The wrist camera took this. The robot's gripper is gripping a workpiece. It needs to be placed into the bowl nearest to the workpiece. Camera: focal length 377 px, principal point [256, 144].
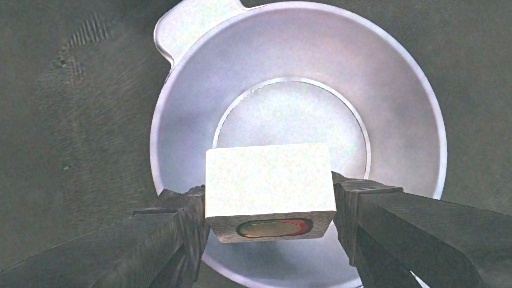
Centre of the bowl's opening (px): [297, 143]
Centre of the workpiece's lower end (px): [269, 212]
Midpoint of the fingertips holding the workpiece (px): [268, 191]
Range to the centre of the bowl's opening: 15.2 cm
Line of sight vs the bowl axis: 8°
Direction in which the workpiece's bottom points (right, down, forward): [0.04, 0.44, 0.90]
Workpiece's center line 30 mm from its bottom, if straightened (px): [271, 219]
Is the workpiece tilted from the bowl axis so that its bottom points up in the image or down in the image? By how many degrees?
Down, 20°
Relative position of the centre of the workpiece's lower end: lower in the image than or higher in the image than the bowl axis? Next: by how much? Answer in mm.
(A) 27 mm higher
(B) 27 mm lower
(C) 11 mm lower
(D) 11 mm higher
B
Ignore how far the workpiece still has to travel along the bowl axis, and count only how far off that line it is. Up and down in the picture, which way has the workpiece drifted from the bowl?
Down
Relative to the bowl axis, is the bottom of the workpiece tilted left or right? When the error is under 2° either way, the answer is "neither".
neither
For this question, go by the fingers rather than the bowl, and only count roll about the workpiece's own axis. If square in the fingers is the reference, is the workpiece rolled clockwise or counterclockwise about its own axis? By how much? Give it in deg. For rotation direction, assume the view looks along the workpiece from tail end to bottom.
Clockwise, 1°
